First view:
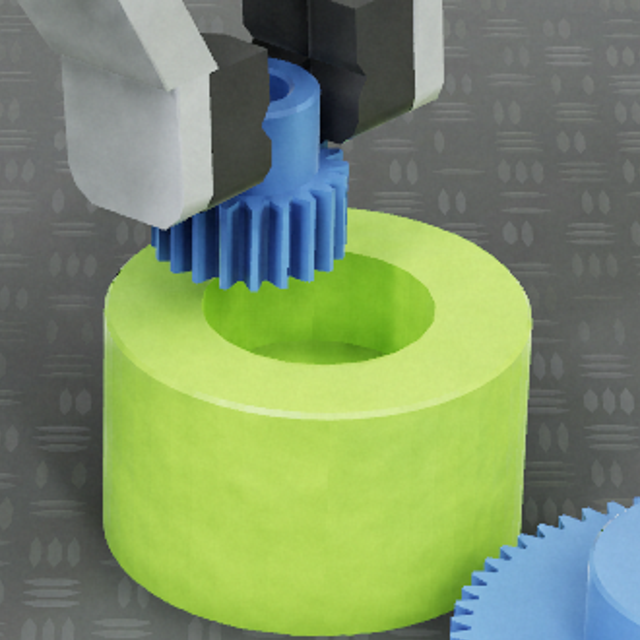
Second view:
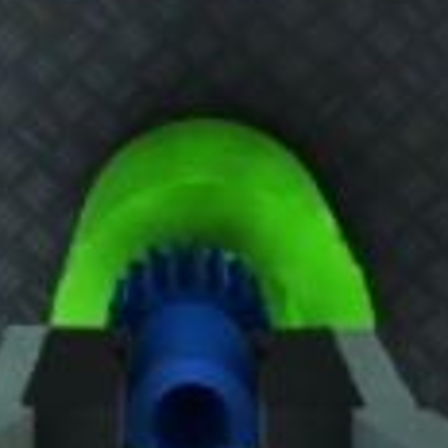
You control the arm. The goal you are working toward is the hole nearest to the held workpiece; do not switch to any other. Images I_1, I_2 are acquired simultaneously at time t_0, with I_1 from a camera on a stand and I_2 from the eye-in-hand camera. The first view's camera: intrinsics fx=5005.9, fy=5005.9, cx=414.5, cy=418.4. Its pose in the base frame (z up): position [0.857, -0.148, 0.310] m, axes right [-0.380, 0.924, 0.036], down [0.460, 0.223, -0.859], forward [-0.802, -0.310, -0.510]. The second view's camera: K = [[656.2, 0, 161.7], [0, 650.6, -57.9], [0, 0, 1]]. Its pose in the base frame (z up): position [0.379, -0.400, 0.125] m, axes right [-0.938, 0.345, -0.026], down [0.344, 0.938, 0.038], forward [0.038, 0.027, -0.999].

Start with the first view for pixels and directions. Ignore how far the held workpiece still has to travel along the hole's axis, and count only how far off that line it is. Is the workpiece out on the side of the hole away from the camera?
Yes
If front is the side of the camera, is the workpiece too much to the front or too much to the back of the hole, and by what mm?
Too much to the back, 2.5 mm.
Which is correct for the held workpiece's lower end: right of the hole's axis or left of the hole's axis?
left
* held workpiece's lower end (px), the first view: (248, 244)
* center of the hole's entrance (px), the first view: (318, 305)
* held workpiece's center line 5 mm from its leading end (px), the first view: (249, 205)
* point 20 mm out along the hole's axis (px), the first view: (323, 150)
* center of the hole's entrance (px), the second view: (212, 337)
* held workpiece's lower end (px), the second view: (187, 313)
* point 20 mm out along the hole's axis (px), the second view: (220, 443)
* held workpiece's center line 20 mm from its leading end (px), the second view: (190, 421)
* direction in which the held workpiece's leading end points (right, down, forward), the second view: [0.02, -0.03, 1.00]
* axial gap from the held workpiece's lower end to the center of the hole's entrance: 6.4 mm
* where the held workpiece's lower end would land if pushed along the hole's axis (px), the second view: (187, 287)
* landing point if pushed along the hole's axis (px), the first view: (247, 293)
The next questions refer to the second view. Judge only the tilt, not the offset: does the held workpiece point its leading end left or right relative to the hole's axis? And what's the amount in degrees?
0°
